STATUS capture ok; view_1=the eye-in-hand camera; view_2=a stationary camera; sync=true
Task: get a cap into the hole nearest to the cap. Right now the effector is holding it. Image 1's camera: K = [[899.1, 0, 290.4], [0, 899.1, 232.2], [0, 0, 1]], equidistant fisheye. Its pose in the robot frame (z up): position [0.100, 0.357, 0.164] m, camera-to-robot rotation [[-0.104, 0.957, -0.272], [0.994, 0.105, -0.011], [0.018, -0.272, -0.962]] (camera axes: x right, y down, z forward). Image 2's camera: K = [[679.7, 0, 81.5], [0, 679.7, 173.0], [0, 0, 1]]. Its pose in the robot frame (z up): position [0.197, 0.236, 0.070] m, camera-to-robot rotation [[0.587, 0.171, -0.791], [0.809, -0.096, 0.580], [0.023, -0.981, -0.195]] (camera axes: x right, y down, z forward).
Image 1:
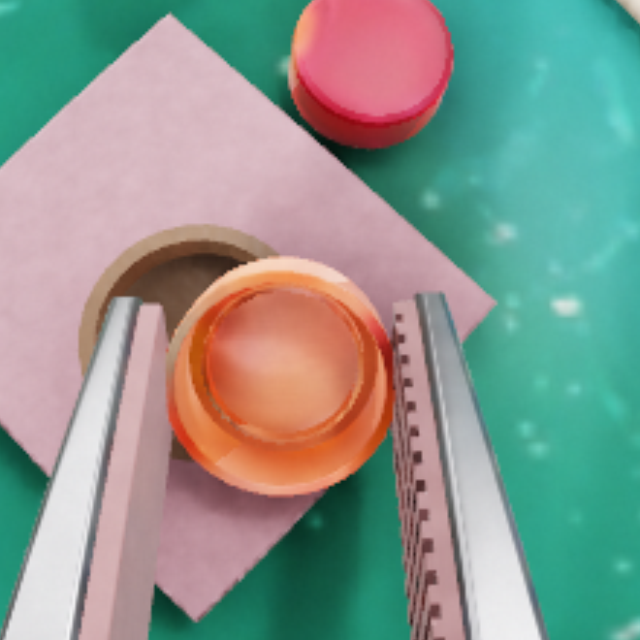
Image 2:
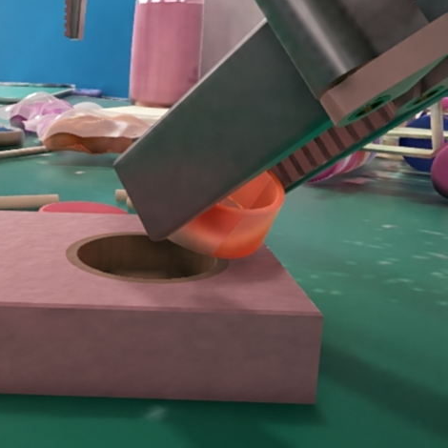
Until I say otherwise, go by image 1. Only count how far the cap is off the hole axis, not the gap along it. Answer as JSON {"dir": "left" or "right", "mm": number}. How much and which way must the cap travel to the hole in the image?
{"dir": "left", "mm": 14.1}

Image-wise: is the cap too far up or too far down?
Too far down

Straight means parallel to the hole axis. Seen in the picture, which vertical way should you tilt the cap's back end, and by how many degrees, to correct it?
Up, 21.3°

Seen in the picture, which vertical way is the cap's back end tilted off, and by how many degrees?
Down, 21.3°

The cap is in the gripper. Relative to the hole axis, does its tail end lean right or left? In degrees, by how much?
0.8 degrees left
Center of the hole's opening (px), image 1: (196, 339)
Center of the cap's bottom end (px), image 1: (283, 360)
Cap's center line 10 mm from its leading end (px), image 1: (283, 377)
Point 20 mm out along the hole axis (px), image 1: (184, 317)
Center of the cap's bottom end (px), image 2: (198, 220)
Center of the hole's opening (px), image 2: (145, 254)
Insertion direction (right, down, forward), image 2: [-0.02, 0.98, 0.19]
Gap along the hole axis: 7.1 mm
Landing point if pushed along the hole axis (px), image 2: (196, 248)
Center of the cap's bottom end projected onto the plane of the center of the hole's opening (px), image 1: (283, 366)

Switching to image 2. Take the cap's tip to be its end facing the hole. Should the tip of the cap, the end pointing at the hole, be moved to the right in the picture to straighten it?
Yes

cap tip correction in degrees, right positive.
15.7
